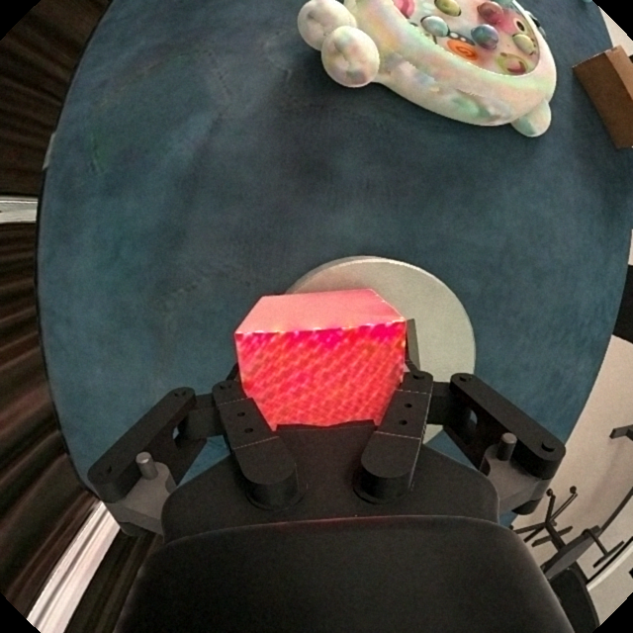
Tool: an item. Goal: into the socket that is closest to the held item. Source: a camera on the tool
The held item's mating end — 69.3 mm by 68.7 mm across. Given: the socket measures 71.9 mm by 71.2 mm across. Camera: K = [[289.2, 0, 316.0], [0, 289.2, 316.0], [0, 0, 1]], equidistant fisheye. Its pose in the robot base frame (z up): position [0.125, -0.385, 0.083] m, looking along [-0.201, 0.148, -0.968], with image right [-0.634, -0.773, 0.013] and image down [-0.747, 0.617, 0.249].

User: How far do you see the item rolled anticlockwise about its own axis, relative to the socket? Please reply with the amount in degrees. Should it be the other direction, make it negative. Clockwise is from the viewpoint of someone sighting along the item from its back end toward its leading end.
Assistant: -10

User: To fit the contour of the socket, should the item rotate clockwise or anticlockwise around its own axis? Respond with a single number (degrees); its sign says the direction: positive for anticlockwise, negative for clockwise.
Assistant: 10

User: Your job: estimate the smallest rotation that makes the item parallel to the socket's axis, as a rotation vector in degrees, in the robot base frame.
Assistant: [1, 0, 0]

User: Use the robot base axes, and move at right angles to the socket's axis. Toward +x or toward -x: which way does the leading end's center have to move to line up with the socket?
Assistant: -x

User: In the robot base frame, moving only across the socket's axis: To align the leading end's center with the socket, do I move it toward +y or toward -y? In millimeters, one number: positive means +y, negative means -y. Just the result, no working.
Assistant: -11.4

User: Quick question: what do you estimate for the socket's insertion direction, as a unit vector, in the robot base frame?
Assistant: [0.00, 0.00, -1.00]

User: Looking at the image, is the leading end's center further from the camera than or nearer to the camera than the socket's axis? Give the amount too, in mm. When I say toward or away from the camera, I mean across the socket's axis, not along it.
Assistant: Nearer, 34.8 mm

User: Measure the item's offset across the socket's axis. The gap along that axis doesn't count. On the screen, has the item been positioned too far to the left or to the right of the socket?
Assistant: It has been positioned too far to the left.

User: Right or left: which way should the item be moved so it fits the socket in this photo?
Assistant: right

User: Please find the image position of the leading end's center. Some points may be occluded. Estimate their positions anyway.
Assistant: (319, 345)

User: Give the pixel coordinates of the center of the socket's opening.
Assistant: (371, 379)

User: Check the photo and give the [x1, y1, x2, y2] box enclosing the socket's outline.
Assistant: [308, 318, 424, 431]

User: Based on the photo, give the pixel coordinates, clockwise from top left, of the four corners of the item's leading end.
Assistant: (260, 296), (371, 289), (372, 388), (273, 394)

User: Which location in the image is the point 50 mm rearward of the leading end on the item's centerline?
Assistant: (321, 382)

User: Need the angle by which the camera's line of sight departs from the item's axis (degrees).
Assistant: 21°

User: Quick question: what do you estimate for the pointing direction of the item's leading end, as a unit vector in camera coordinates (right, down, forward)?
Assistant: [-0.01, -0.26, 0.97]

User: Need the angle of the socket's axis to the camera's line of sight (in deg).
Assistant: 29°

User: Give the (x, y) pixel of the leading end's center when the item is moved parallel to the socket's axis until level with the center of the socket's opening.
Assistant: (319, 344)

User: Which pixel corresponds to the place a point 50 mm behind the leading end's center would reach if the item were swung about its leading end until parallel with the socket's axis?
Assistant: (322, 381)
